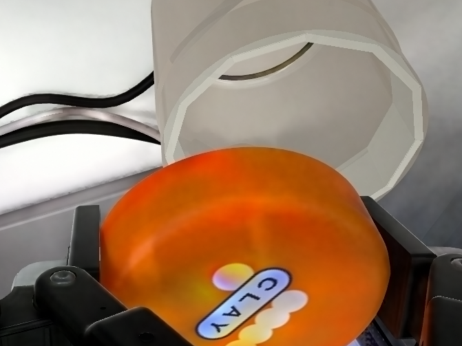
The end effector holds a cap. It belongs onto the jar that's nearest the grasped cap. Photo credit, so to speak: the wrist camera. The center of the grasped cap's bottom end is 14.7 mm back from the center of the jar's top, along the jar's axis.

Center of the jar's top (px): [291, 148]

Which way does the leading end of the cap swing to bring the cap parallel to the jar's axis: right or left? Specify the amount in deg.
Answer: Right, 4°

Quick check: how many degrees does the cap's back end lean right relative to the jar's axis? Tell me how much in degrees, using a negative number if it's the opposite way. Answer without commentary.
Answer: 4
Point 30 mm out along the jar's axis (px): [319, 233]

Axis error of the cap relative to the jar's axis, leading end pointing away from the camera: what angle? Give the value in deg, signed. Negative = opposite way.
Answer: 1
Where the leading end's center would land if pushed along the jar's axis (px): [222, 214]
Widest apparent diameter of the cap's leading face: 275 px
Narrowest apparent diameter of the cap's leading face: 184 px
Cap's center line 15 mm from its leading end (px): [240, 298]

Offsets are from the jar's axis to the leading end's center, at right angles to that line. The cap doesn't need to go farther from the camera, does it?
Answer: No, it doesn't.

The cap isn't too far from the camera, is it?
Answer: Yes, it is.

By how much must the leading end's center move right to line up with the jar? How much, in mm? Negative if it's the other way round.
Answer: 21.7
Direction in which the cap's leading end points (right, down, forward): [-0.04, -0.64, 0.77]
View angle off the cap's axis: 48°
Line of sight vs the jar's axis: 41°
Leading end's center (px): [228, 253]
